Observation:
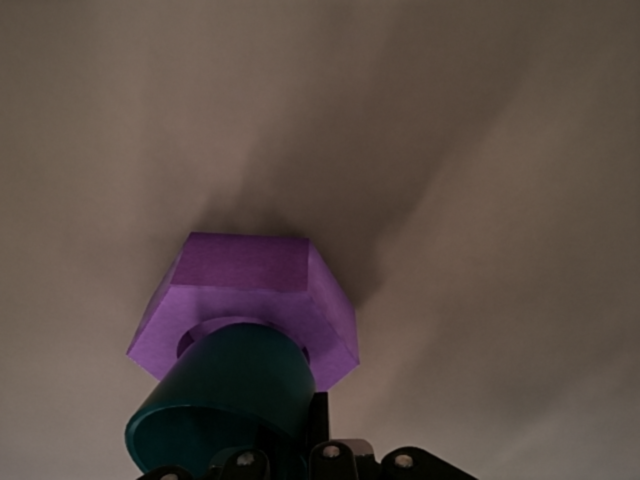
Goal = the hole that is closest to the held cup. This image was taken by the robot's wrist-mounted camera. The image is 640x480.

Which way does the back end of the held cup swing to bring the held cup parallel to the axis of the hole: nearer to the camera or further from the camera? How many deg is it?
5° further
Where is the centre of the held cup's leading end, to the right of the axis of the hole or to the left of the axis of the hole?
right
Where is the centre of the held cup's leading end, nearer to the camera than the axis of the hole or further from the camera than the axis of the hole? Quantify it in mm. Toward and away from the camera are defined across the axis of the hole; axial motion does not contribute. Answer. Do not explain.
8.5 mm nearer
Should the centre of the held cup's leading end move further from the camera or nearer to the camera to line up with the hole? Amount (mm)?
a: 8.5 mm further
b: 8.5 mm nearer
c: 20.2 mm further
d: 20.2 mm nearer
a
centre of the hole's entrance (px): (243, 360)
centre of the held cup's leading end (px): (256, 361)
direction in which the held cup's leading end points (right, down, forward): [0.14, -0.52, 0.84]
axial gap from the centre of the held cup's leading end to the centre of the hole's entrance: 5.8 mm
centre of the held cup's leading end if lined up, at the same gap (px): (242, 372)
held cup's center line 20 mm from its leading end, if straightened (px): (249, 406)
